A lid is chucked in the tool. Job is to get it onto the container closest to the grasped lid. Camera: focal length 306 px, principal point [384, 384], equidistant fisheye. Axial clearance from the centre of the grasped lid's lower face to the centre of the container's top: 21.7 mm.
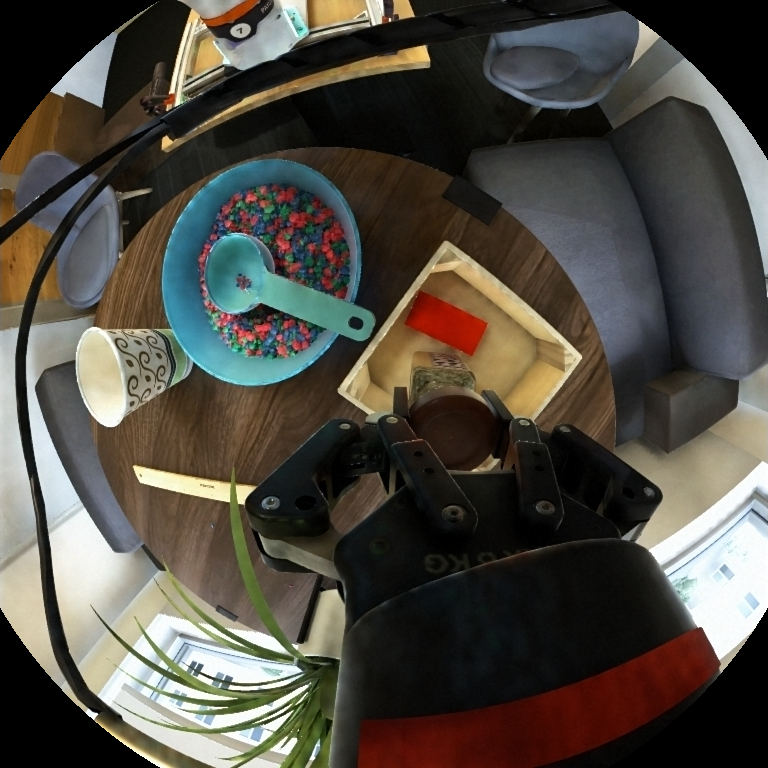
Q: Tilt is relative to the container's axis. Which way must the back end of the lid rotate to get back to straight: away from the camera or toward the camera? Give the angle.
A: Toward the camera, 7°

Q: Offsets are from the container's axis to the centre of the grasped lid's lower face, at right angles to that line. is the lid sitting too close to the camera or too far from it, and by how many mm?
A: too close to the camera, 2 mm

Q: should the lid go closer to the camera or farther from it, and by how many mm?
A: farther from the camera, 2 mm

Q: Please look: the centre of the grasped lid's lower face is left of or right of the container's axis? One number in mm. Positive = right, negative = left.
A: 1

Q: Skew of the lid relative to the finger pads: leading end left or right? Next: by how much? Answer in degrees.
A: 2 degrees right

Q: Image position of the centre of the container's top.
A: [444, 416]

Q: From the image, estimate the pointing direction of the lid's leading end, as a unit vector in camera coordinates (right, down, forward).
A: [0.06, -0.36, 0.93]

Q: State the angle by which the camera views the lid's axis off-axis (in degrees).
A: 31

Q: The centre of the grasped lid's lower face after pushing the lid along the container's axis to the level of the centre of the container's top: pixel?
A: [444, 413]

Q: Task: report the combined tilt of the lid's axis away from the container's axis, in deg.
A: 7
